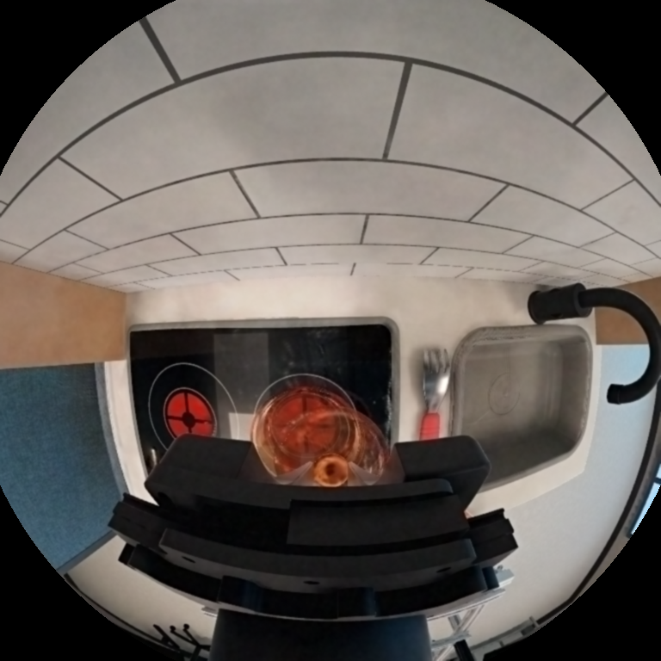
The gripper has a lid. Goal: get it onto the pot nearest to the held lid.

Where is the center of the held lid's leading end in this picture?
[331, 461]
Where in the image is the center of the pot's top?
[306, 442]
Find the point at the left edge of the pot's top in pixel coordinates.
[252, 434]
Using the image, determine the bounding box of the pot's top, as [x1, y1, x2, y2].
[253, 388, 362, 488]
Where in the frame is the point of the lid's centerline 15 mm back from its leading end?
[330, 467]
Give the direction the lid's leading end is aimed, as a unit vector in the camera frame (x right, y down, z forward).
[0.02, 0.24, 0.97]
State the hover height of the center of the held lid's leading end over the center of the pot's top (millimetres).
11.9
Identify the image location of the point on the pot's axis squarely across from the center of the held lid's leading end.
[305, 449]
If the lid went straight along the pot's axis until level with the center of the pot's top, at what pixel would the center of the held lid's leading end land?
[331, 454]
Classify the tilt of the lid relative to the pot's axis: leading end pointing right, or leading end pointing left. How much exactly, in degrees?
2.3° right
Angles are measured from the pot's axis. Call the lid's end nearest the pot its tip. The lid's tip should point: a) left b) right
a
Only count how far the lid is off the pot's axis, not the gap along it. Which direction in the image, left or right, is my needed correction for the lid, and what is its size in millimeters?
Left, 19.5 mm
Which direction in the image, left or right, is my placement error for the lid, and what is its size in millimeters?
Right, 19.5 mm
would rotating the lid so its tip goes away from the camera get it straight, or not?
no
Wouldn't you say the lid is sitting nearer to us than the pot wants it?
No
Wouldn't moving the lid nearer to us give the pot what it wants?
Yes
